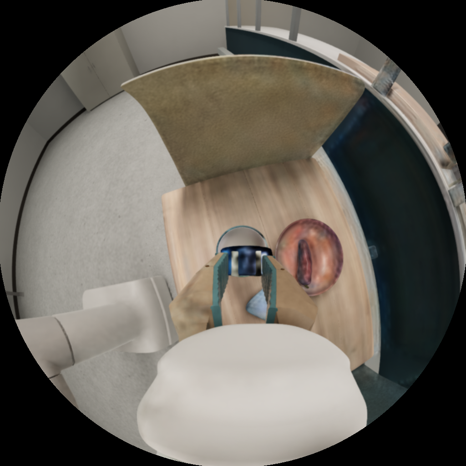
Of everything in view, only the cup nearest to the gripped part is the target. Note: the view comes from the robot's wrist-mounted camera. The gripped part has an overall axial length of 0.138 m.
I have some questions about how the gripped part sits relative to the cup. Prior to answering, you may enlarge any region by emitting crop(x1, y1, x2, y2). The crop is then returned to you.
crop(160, 170, 330, 340)
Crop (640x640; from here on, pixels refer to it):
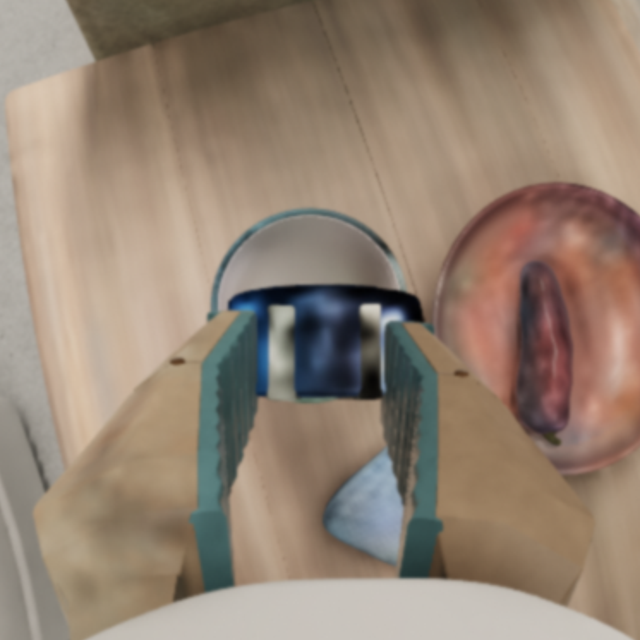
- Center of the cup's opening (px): [309, 303]
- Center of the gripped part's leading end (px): [318, 367]
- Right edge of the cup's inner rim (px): [403, 301]
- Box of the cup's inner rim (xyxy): [216, 213, 401, 396]
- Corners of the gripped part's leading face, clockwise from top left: [263, 334], [372, 334], [373, 398], [262, 399]
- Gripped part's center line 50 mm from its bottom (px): [319, 360]
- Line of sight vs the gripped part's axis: 3.2°
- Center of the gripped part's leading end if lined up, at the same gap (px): [310, 300]
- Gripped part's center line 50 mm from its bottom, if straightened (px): [321, 362]
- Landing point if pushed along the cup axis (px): [317, 367]
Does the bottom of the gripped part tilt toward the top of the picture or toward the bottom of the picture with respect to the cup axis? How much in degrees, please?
Down, 0.8°
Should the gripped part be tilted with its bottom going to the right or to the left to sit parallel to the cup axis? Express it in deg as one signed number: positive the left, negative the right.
1.0
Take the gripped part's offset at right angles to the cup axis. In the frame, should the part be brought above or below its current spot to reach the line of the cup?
Above
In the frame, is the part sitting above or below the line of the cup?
Below
